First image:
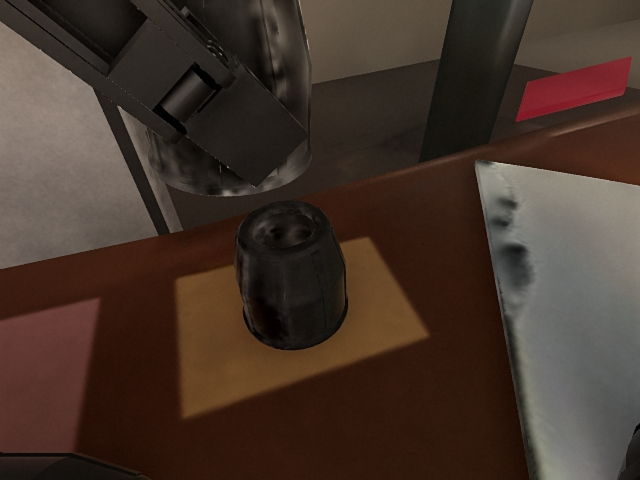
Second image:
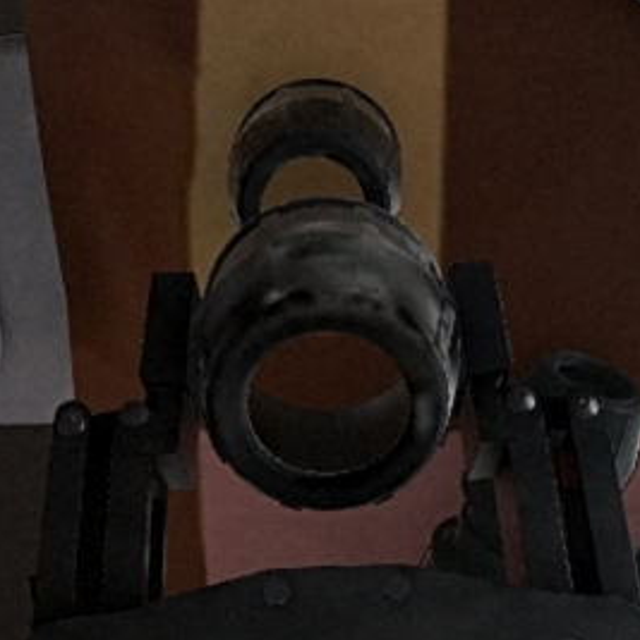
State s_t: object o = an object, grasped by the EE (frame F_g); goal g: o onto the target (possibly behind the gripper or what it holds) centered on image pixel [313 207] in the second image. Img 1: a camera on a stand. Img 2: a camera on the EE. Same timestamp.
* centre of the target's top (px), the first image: (283, 225)
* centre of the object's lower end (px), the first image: (233, 154)
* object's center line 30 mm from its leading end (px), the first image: (221, 43)
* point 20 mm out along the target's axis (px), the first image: (276, 178)
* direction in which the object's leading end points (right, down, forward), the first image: [-0.05, 0.77, 0.63]
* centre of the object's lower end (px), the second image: (325, 315)
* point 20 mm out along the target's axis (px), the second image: (312, 235)
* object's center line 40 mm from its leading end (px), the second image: (327, 395)
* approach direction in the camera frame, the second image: [-0.04, -0.19, 0.98]
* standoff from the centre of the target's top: 32.7 mm
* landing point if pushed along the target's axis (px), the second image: (326, 258)
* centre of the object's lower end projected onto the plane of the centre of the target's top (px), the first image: (252, 237)
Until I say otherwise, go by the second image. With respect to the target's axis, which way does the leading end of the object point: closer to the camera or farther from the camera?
farther
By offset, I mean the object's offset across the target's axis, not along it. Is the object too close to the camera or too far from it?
Too far
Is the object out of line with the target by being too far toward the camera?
No
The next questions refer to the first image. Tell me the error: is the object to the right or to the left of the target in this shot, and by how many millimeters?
To the left, 11.7 millimeters
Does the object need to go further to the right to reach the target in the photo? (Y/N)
Y
